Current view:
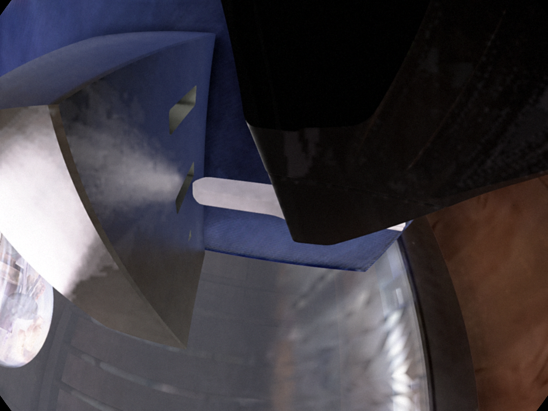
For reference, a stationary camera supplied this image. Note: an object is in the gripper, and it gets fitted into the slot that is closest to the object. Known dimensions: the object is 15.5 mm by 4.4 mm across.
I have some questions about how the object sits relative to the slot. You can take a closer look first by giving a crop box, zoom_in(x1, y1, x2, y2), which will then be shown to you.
zoom_in(140, 130, 290, 280)
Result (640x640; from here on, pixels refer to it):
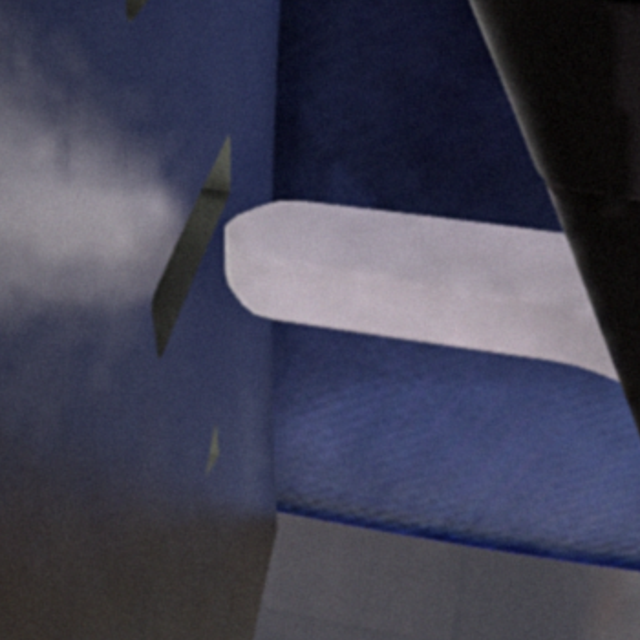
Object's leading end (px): (225, 250)
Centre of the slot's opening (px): (194, 240)
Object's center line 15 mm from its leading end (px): (459, 281)
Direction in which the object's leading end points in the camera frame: [-0.98, -0.13, -0.13]
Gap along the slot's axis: 2.2 mm
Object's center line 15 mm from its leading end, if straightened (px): (458, 289)
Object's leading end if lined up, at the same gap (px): (227, 245)
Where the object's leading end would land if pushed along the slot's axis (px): (192, 244)
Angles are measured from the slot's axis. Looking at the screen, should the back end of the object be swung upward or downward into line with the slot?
downward
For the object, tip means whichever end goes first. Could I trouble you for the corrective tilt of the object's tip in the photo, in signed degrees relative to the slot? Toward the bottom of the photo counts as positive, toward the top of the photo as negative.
-2.1°
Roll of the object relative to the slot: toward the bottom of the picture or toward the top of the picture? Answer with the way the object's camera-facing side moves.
Up
